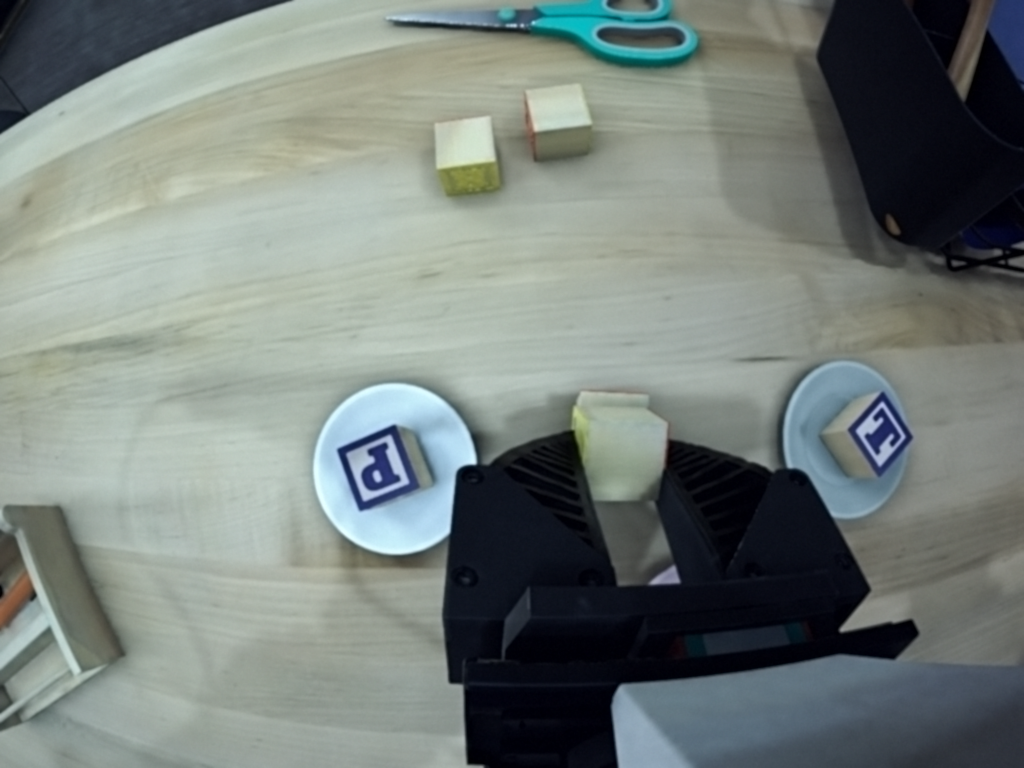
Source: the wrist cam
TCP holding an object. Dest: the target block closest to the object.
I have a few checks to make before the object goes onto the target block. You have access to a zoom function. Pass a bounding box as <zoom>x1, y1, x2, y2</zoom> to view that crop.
<zoom>500, 320, 710, 530</zoom>
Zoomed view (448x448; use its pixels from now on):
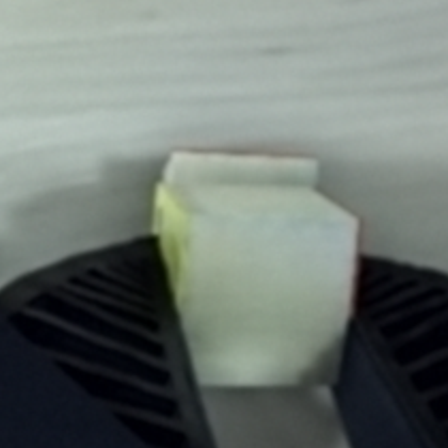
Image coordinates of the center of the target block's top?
(242,227)
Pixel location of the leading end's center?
(231,260)
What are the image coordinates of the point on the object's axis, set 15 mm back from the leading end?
(249,281)
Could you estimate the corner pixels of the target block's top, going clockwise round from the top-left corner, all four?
(171,146), (318,154), (313,309), (164,302)
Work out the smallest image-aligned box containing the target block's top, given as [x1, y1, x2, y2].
[164, 146, 318, 309]
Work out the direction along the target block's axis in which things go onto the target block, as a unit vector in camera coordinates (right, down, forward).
[0.06, 0.16, 0.98]
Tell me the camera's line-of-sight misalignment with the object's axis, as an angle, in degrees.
19
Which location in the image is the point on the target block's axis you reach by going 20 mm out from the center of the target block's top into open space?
(257,218)
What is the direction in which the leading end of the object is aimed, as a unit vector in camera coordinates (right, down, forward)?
[-0.03, -0.14, 0.99]
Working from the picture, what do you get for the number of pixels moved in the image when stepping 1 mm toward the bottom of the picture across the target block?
5.1
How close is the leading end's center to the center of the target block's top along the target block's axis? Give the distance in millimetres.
Can't tell exactly when looking along the axis: probably 3 to 26 mm. A look from the side would settle it.
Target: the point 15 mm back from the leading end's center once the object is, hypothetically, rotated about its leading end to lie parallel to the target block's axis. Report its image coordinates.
(241,255)
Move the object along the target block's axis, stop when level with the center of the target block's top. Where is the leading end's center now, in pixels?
(227,262)
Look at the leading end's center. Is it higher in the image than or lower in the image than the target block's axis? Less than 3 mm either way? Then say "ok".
Lower
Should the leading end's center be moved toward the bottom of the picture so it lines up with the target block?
No
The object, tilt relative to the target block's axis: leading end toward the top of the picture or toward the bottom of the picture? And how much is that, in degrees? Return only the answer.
17 degrees up
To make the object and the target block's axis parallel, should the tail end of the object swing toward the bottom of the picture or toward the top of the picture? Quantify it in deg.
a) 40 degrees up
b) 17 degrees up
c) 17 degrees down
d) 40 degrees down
b
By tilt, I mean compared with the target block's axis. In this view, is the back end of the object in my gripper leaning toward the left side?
No
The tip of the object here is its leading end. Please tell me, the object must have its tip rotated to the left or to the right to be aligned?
To the right.
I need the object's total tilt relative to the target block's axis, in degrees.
18
